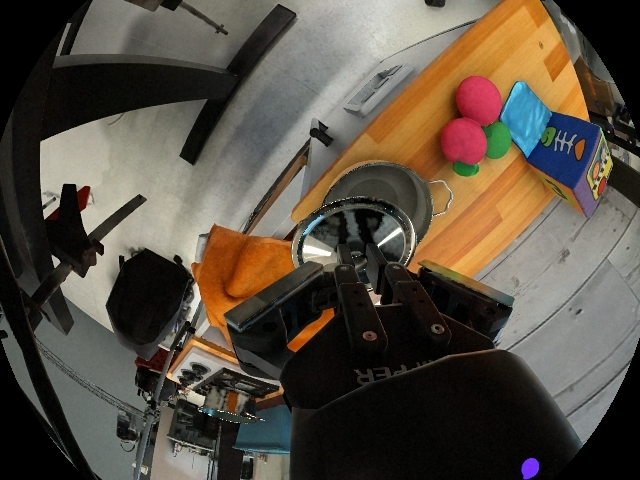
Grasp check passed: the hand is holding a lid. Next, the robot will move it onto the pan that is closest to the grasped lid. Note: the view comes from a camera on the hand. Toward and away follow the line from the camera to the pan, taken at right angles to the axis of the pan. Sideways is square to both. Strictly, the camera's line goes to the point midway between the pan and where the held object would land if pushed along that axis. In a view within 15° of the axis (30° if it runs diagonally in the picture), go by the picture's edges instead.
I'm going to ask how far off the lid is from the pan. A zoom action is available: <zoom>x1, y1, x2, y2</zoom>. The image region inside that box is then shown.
<zoom>180, 100, 450, 370</zoom>
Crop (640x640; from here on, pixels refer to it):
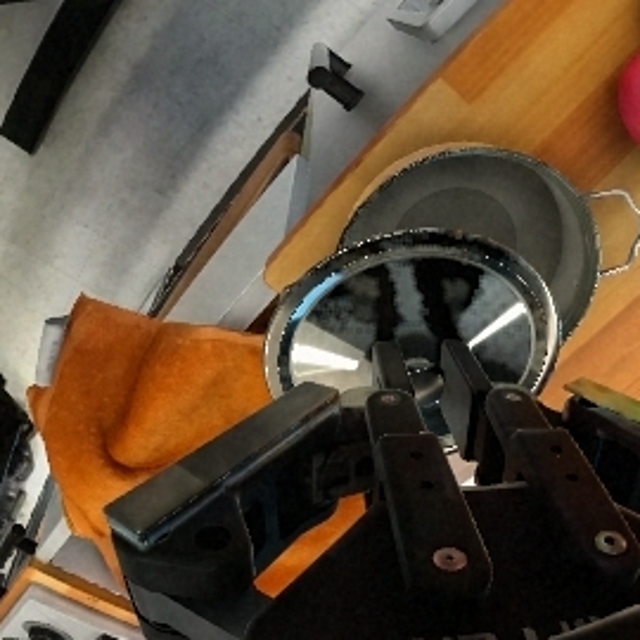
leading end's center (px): (414,361)
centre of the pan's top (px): (472,285)
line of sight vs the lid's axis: 42°
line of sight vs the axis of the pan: 33°
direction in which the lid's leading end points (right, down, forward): [-0.01, -0.61, 0.79]
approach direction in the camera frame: [-0.01, -0.57, 0.82]
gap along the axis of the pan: 21.7 mm
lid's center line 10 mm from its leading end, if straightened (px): (419,380)

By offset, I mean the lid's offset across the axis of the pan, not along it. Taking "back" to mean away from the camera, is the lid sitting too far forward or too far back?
too far back

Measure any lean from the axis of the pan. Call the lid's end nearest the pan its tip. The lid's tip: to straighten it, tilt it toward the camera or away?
Away, by 3°.

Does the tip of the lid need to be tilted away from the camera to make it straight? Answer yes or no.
yes
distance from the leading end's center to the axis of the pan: 27.6 mm
